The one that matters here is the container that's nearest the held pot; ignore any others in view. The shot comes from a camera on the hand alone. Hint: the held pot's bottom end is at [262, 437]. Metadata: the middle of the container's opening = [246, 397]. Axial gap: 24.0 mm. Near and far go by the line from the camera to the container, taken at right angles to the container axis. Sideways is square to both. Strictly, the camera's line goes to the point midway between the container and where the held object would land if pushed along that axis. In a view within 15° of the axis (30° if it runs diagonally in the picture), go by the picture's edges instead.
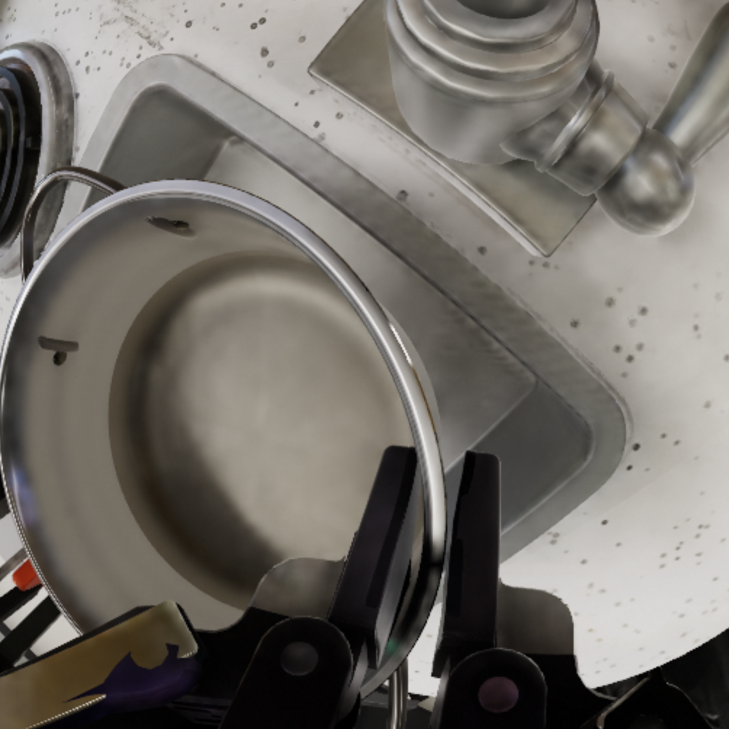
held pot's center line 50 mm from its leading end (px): [162, 474]
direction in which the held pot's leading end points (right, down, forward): [0.28, -0.01, 0.96]
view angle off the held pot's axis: 30.9 degrees
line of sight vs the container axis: 36.4 degrees
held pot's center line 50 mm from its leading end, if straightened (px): [180, 529]
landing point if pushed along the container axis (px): [289, 408]
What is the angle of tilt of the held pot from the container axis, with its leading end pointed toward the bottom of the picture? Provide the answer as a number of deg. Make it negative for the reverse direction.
14.3
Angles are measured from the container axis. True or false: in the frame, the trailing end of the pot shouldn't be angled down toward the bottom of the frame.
False
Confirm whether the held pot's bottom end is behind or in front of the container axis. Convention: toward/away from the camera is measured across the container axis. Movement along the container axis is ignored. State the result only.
in front
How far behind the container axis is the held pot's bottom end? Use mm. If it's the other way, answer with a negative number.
-11.1
